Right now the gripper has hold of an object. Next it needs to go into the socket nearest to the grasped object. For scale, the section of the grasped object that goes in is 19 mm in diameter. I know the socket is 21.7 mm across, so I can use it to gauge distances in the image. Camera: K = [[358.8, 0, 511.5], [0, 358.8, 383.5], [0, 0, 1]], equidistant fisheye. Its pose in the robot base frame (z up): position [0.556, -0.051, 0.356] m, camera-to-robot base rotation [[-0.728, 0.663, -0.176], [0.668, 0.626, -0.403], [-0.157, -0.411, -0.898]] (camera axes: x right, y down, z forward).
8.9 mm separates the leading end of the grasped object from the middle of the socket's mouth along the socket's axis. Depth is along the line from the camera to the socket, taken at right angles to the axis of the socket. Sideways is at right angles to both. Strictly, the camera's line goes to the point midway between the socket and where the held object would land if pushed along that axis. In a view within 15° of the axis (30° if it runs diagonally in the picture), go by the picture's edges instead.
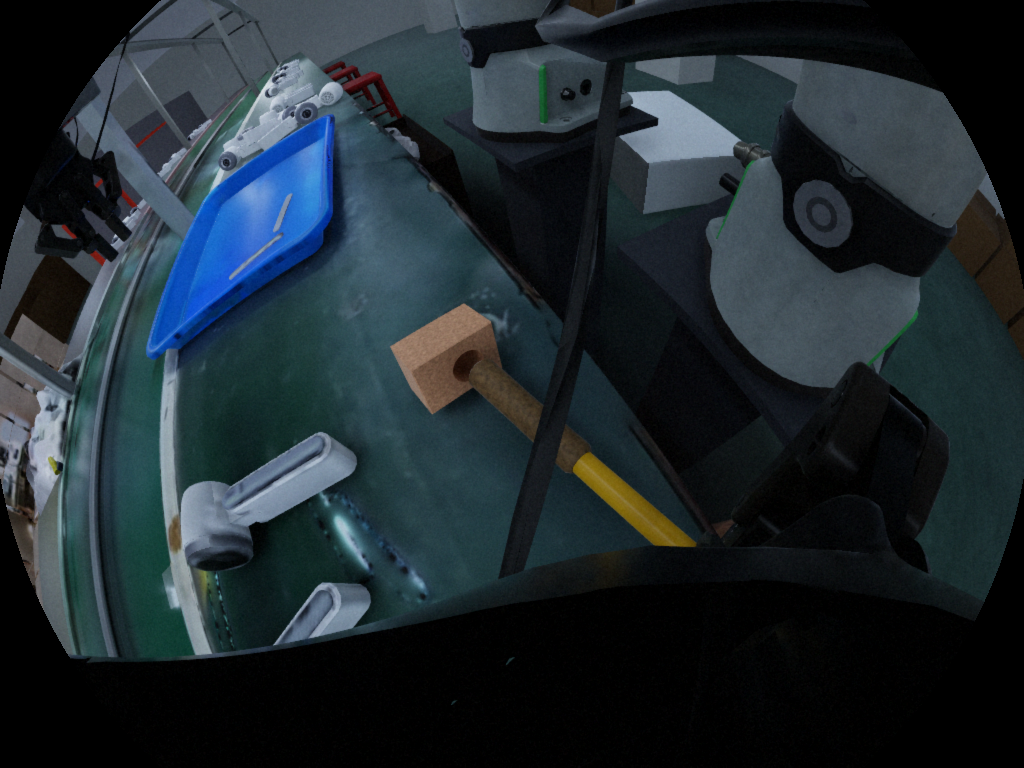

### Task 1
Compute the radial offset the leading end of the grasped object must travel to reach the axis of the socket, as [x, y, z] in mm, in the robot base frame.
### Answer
[2.1, 0.0, 0.1]
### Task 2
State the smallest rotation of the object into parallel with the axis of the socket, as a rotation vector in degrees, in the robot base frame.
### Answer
[1, 0, 0]
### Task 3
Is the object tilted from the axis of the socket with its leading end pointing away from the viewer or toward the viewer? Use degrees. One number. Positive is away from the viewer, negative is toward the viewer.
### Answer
-1
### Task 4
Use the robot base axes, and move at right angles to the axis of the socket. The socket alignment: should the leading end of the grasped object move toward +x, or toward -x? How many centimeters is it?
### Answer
0.21 cm +x
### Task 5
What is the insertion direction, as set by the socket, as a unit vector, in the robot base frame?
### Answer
[0.00, -0.97, -0.24]
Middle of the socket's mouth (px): (468, 366)
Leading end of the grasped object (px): (479, 371)
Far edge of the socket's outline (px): (478, 374)
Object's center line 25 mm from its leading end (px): (505, 394)
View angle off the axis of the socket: 45 degrees
